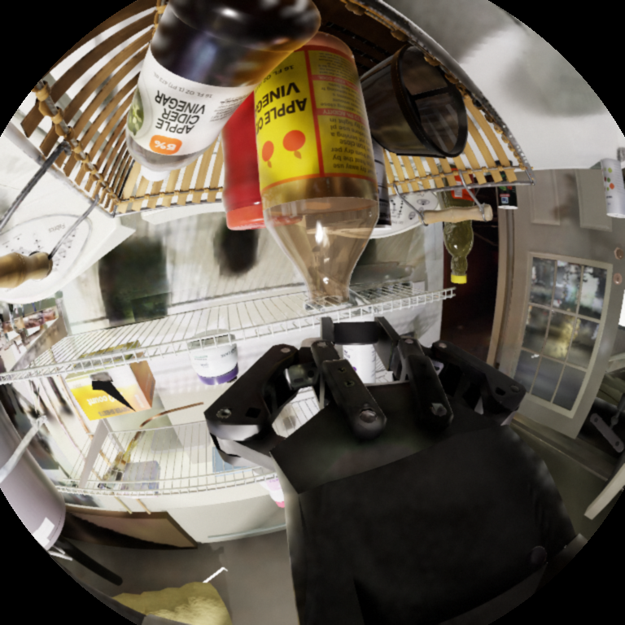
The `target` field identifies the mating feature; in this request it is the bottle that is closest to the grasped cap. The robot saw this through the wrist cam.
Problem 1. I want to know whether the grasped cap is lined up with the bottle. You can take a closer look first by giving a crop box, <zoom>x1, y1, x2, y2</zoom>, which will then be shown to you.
<zoom>270, 210, 450, 390</zoom>
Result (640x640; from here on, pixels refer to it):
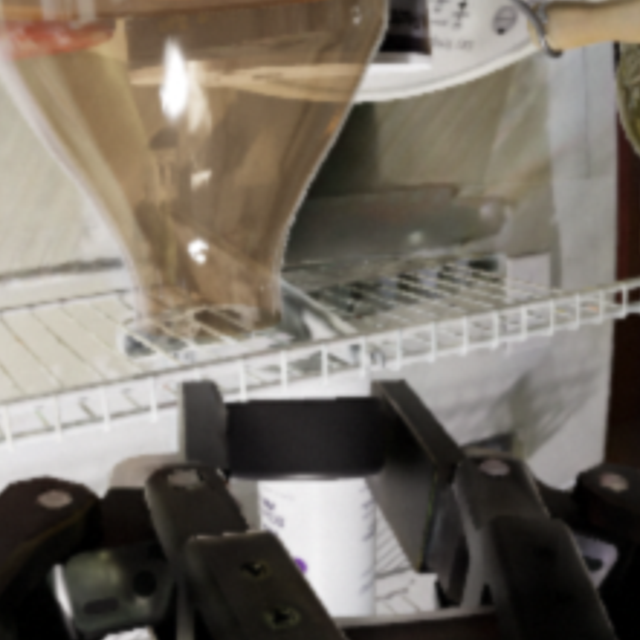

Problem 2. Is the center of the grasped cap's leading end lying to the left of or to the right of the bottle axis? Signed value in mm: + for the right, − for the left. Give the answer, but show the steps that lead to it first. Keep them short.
Leading end at [301, 400], bottle at [209, 319]
Gap along the axis ≈ 16.3 mm
Pushed straight on, it lands at [299, 312]
Its miss has a component of 90.2 px to the right
Scale that way ≈ 5.66 px/mm
Offset = 90.2 / 5.66 = 15.9 mm
=> +15.9

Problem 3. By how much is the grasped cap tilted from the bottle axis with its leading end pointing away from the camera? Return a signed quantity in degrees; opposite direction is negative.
+21
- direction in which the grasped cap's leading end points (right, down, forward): [-0.02, -1.00, 0.07]
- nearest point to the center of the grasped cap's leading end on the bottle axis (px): [214, 406]
